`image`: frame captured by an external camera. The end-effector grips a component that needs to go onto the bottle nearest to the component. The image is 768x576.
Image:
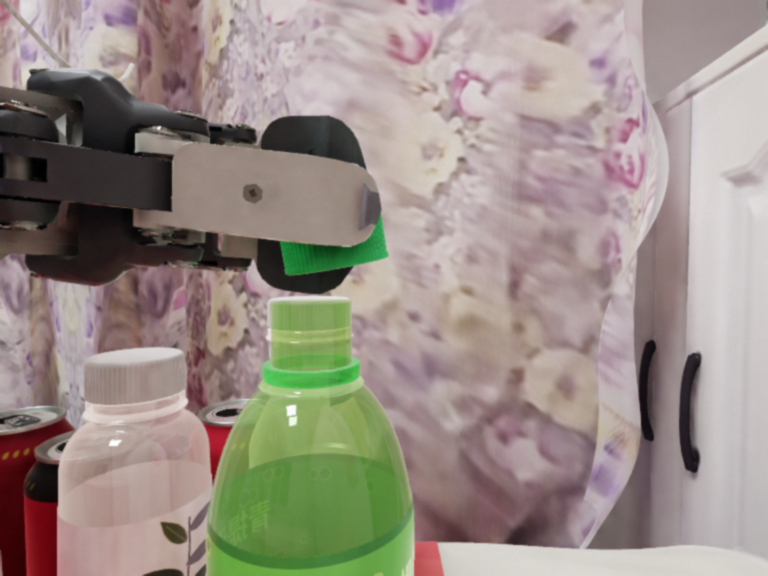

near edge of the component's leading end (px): (340, 268)

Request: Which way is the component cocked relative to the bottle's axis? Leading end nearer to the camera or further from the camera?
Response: further

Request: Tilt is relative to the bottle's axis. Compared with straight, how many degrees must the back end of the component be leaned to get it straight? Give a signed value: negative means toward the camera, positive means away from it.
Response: +3.0°
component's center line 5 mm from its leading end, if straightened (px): (337, 249)

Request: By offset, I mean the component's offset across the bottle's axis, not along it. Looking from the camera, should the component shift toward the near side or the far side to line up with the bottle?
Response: Far side

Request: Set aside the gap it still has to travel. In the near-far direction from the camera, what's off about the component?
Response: It's too near the camera.

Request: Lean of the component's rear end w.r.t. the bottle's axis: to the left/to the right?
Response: left
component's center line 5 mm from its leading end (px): (335, 249)
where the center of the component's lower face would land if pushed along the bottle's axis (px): (338, 365)
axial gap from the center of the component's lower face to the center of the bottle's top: 30.4 mm
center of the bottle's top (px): (312, 362)
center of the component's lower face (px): (338, 265)
